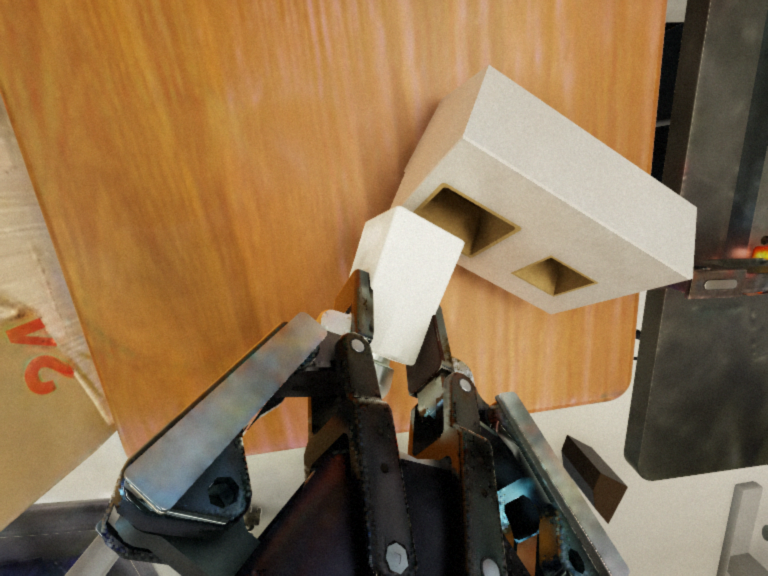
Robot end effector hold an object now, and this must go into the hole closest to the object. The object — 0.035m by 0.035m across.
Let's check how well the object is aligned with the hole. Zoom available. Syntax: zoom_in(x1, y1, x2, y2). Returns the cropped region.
zoom_in(260, 70, 600, 410)
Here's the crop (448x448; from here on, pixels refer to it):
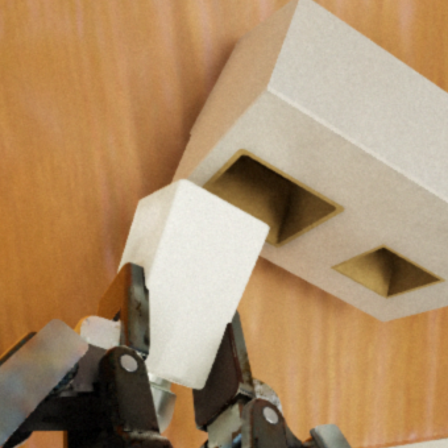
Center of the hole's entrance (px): (261, 204)
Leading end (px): (202, 211)
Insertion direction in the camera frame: [0.34, -0.87, 0.37]
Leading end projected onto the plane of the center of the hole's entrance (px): (210, 189)
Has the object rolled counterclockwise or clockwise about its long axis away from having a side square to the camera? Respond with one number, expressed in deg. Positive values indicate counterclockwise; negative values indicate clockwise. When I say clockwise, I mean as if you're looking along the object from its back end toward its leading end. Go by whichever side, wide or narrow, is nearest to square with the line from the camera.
-24
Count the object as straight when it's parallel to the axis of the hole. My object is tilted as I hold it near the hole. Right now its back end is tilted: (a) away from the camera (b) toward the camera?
a
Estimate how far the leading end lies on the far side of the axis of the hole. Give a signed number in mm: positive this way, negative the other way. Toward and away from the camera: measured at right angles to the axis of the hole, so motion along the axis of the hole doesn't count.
1.9
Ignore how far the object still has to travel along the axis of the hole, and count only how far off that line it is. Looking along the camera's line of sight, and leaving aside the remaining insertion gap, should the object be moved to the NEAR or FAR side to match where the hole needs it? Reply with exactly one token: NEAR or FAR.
NEAR
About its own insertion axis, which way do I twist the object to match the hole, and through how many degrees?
Counterclockwise, through 8 degrees.
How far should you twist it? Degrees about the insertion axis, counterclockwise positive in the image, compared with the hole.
+8
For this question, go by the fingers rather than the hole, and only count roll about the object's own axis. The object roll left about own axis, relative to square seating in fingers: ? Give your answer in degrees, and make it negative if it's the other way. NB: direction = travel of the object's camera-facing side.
-2
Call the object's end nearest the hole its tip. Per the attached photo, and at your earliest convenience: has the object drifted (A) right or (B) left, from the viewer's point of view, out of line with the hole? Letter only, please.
B
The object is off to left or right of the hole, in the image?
Left
